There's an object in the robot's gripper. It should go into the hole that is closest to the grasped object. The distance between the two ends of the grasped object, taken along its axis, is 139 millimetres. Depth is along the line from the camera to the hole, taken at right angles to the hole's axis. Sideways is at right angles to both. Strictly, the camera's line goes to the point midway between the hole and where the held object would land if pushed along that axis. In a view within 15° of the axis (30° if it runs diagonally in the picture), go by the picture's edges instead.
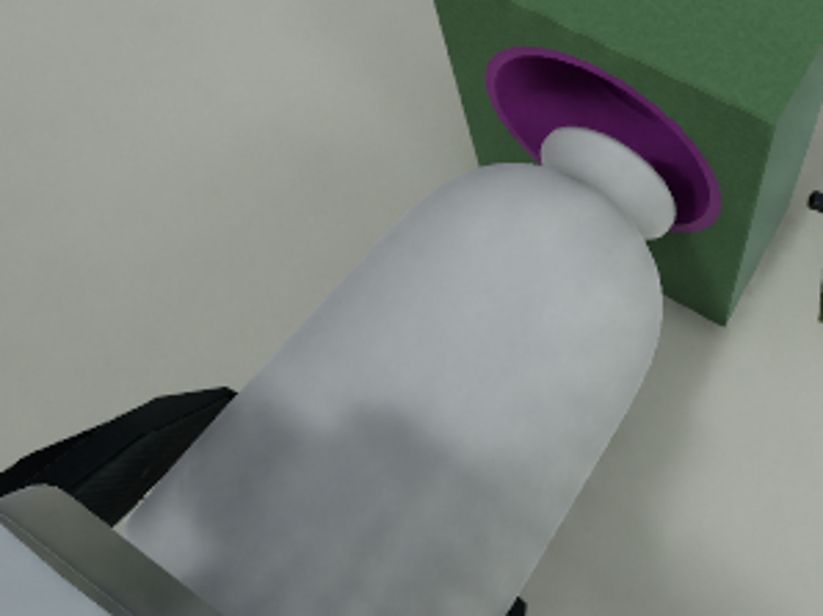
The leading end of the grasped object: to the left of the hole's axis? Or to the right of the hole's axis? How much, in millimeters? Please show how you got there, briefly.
Leading end at [608, 181], hole at [598, 146]
Gap along the axis ≈ 9.2 mm
Pushed straight in, it lands at [624, 159]
Its miss has a component of 28.3 px right
Scale that way ≈ 3.24 px/mm
Offset = 28.3 / 3.24 = 8.7 mm
Answer: 8.7 mm right
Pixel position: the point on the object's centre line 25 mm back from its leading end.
[562, 243]
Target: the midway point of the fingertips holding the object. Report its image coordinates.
[382, 489]
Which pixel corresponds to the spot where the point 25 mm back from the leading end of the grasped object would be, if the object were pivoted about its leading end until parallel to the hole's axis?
[563, 247]
